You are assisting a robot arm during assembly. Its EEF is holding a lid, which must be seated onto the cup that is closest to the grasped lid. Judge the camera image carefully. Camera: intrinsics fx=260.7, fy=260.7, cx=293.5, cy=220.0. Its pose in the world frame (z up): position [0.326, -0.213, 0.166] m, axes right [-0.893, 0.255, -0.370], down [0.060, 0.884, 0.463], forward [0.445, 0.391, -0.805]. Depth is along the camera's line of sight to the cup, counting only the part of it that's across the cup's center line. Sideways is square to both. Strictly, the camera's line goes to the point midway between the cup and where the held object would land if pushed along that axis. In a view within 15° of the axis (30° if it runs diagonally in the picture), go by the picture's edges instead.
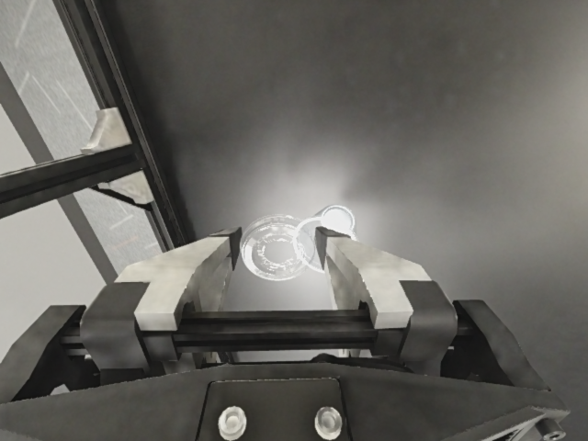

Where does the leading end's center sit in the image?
(278,247)
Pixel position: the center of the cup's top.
(324,247)
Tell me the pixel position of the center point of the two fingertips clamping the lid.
(278,230)
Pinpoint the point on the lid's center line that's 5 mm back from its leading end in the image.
(278,252)
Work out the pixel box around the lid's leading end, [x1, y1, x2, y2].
[240, 214, 316, 275]
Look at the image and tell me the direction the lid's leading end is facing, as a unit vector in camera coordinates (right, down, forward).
[-0.05, -0.53, 0.85]
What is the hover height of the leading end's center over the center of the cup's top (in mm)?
11.9
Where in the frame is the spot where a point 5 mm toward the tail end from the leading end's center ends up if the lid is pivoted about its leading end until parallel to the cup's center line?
(275,251)
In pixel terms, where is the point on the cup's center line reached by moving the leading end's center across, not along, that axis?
(318,258)
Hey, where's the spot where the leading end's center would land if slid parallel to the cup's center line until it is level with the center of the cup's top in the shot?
(286,237)
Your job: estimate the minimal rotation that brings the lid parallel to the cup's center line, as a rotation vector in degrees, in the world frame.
[9, 23, 0]
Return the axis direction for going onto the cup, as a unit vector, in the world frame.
[0.00, 0.00, -1.00]
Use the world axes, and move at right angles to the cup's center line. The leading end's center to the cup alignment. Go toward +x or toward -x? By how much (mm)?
24.5 mm -x
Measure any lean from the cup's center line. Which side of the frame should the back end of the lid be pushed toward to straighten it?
Left
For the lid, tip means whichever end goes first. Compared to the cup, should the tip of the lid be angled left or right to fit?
Right.
